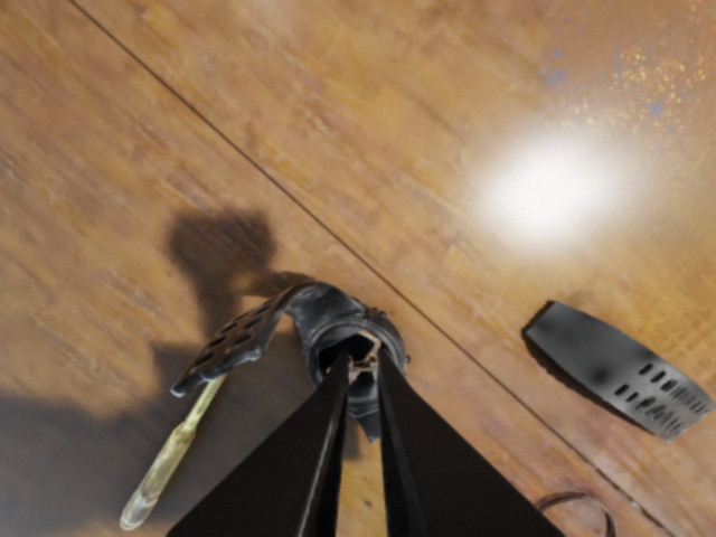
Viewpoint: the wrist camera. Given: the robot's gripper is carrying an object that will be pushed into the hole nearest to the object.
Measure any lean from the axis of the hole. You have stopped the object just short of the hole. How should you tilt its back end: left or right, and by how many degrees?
Left, 8°

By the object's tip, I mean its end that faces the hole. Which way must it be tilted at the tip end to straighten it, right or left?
right

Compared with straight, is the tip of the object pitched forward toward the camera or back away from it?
The tip is pitched forward toward the camera.

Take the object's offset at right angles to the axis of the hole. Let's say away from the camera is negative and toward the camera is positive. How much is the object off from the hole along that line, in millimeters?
+4 mm

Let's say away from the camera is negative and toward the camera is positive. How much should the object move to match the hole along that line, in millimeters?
-4 mm

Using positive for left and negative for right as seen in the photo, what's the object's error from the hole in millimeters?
-4 mm

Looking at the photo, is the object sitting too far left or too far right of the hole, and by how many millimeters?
Too far right, 4 mm

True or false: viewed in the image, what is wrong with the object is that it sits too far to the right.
True
